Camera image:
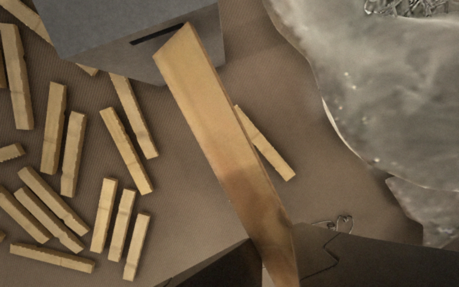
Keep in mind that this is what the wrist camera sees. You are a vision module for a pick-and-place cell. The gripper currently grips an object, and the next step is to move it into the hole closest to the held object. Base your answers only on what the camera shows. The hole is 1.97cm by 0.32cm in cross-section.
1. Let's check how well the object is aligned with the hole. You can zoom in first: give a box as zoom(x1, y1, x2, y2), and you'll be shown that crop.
zoom(60, 0, 320, 260)
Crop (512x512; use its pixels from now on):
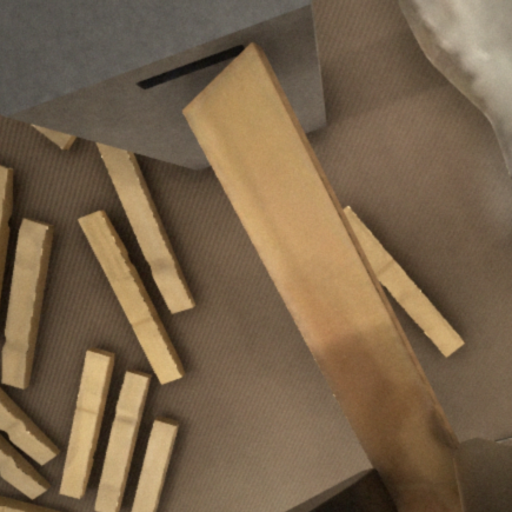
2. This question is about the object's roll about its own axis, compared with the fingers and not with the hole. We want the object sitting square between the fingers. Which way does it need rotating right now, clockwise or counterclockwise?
It needs rotating clockwise, by 12°.
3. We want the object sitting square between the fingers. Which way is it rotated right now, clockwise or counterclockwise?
Right now it's rotated counterclockwise, by 12°.
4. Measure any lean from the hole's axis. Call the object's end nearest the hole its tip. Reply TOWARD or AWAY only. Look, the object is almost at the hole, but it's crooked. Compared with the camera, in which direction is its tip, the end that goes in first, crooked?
AWAY
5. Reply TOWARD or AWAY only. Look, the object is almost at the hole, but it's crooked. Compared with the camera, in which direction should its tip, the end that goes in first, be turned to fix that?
TOWARD
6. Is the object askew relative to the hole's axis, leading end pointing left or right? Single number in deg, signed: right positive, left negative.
-8
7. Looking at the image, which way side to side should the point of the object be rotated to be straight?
Right
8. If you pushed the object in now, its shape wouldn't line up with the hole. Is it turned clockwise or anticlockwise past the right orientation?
It's turned anticlockwise past it.
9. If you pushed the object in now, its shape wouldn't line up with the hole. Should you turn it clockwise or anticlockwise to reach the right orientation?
Turn it clockwise.
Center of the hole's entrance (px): [191, 67]
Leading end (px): [219, 80]
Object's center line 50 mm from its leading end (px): [347, 328]
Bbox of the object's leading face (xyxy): [181, 41, 261, 113]
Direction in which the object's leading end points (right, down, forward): [-0.46, -0.88, -0.11]
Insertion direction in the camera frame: [-0.30, -0.93, -0.19]
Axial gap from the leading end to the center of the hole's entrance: 3 mm
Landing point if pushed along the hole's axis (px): [212, 61]
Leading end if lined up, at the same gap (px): [198, 86]
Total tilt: 10°
